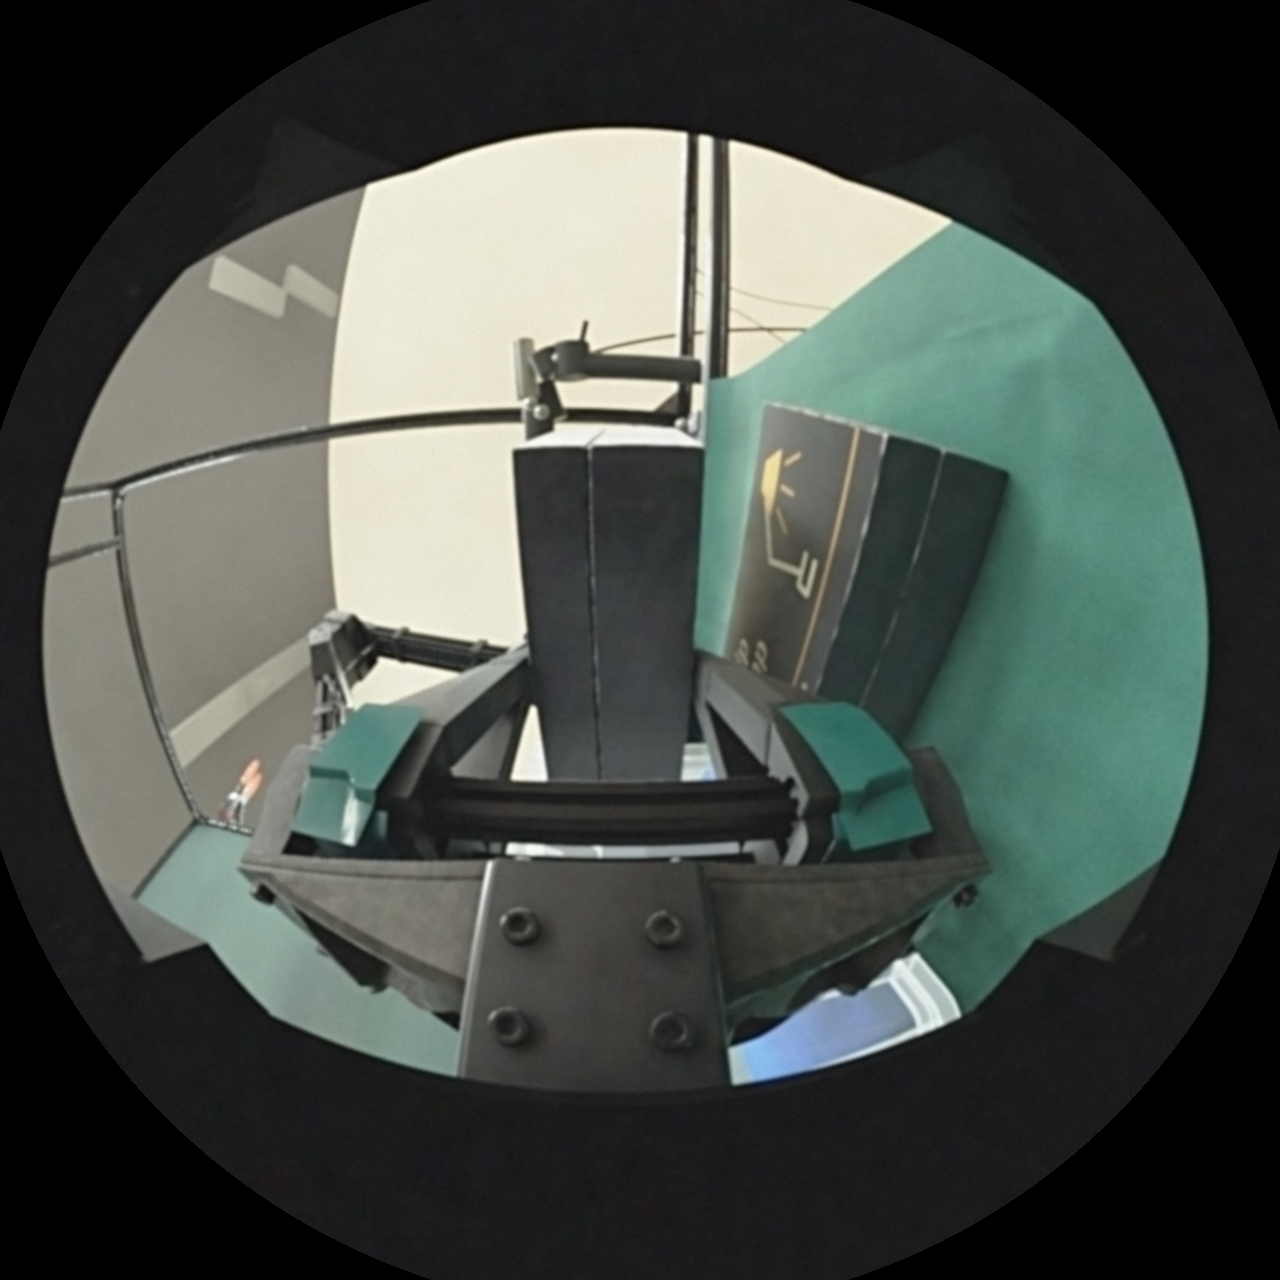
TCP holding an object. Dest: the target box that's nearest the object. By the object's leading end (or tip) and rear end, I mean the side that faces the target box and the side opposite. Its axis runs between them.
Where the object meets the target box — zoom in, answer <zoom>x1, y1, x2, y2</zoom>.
<zoom>250, 250, 980, 980</zoom>
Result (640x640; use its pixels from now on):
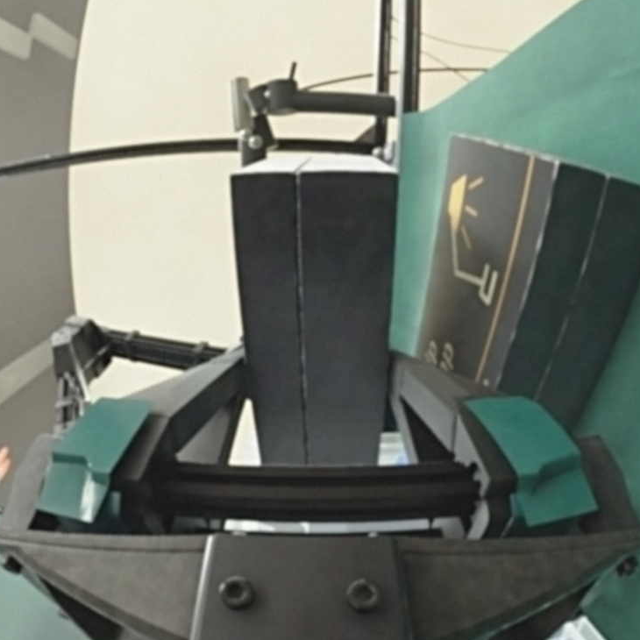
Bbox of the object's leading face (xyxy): [365, 157, 401, 498]

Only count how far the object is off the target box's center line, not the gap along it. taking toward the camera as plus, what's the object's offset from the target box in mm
-19.6 mm

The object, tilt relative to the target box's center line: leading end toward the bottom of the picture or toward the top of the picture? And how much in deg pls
0°

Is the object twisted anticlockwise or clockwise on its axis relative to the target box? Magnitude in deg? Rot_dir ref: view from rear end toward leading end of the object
4° anticlockwise
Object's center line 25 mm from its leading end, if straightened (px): (323, 319)
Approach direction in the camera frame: [0.99, 0.01, 0.12]

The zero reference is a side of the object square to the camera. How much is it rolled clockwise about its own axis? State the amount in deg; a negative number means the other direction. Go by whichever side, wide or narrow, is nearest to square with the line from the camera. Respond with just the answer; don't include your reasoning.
+26
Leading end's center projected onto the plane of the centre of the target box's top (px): (442, 321)
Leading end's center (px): (377, 320)
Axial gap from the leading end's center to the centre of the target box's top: 31.7 mm

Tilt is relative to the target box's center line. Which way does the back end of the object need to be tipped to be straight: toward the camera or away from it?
The back end needs to be tipped toward the camera.

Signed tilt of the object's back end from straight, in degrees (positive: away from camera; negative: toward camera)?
+6°
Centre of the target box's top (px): (458, 307)
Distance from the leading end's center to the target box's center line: 20.6 mm
